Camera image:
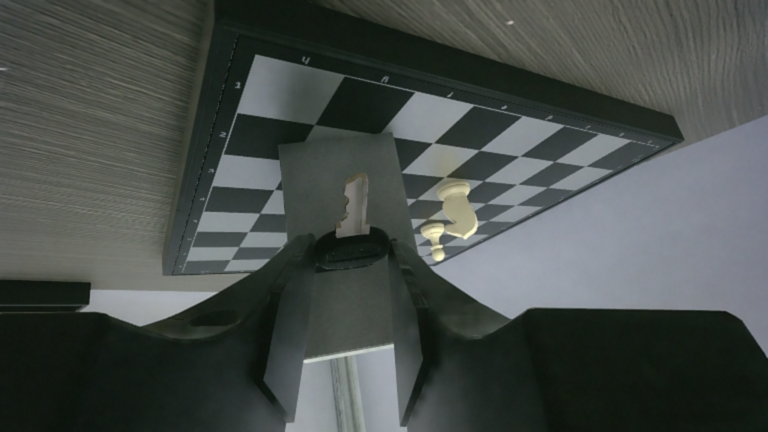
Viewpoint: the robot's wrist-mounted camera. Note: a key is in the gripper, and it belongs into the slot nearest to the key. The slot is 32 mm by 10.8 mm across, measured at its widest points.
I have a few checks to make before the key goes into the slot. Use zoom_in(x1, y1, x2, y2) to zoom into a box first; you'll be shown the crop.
zoom_in(250, 140, 470, 360)
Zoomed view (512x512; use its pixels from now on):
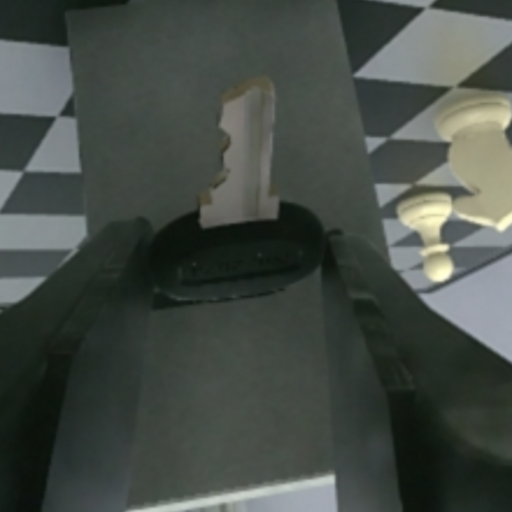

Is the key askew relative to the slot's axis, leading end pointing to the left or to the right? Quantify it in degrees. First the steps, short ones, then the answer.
Leading end at (237, 284)
50 mm back along its center line: (239, 145)
If it were straight, that would be at (235, 173)
The difference has a component of 3.2 px to the right
At about 8.49 px/mm, that's 3.2 / 8.49 = 0.4 mm
Its rear end leans asin(0.4 / 50) = 0° that way
Answer: 0°

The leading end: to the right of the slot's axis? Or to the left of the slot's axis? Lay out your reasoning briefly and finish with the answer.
Leading end at (237, 284), slot at (214, 274)
Gap along the axis ≈ 26.9 mm
Pushed straight in, it lands at (237, 320)
Its miss has a component of 25.4 px to the right
Scale that way ≈ 5.18 px/mm
Offset = 25.4 / 5.18 = 4.9 mm
Answer: Right

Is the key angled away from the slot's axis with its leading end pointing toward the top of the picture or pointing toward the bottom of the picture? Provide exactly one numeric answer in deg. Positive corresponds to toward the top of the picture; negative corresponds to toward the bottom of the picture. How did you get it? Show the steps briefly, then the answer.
Leading end at (237, 284)
50 mm back along its center line: (239, 145)
If it were straight, that would be at (235, 173)
The difference has a component of 28.5 px toward the top of the picture
At about 7.83 px/mm, that's 28.5 / 7.83 = 3.6 mm
Its rear end leans asin(3.6 / 50) = 4° that way, so its leading end points toward the bottom of the picture
Answer: -4

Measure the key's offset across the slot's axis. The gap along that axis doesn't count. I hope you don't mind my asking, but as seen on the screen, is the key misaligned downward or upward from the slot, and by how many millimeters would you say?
Downward, 9.2 mm

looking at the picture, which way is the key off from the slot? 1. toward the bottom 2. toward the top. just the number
1

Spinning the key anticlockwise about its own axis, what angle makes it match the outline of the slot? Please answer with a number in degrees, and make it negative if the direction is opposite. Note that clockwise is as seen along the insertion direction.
0

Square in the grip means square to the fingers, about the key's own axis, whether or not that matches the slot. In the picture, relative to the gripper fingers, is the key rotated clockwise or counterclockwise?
It's rotated counterclockwise.

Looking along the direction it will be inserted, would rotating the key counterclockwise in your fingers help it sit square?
No
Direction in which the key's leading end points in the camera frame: [-0.08, 0.43, 0.90]
